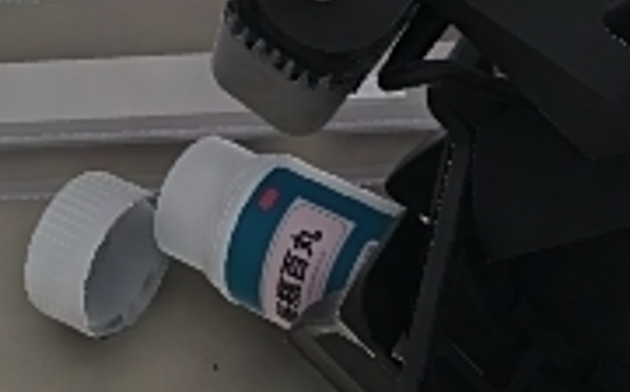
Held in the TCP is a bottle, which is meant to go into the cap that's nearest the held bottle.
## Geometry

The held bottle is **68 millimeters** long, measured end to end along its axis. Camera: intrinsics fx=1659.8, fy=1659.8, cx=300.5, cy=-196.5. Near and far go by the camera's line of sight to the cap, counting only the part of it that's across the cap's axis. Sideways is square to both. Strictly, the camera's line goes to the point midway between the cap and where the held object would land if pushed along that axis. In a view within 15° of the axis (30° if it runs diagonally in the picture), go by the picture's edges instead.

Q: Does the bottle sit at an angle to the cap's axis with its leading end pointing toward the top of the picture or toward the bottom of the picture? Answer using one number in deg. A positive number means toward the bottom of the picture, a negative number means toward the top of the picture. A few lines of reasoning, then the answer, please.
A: Leading end at (193, 194)
30 mm back along its center line: (292, 242)
If it were straight, that would be at (295, 238)
The difference has a component of 4.5 px toward the bottom of the picture
At about 4.32 px/mm, that's 4.5 / 4.32 = 1.0 mm
Its back end leans asin(1.0 / 30) = 2° that way, so its leading end points toward the top of the picture
Answer: -2
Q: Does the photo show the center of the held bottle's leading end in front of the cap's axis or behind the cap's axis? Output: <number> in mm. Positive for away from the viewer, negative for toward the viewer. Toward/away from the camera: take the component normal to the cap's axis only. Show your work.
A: Leading end at (193, 194), cap at (129, 266)
Gap along the axis ≈ 2.8 mm
Pushed straight in, it lands at (184, 191)
Its miss has a component of 20.0 px away from the viewer
Scale that way ≈ 2.0 px/mm
Offset = 20.0 / 2.0 = 10.0 mm
Answer: 10.0
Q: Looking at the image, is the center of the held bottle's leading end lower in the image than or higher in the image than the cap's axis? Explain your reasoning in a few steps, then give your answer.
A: Leading end at (193, 194), cap at (129, 266)
Gap along the axis ≈ 2.8 mm
Pushed straight in, it lands at (184, 191)
Its miss has a component of 91.6 px toward the top of the picture
Scale that way ≈ 4.25 px/mm
Offset = 91.6 / 4.25 = 21.6 mm
Answer: Higher
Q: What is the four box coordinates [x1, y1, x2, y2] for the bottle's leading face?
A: [154, 136, 231, 254]
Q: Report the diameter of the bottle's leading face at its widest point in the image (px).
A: 127
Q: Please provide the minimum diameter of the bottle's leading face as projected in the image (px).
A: 62
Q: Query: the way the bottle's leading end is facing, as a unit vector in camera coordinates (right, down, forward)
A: [-0.82, -0.25, 0.52]
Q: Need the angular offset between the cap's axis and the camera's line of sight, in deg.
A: 60
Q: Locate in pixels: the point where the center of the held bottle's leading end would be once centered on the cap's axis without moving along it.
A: (138, 270)
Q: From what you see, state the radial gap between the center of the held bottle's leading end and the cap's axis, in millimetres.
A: 23.8
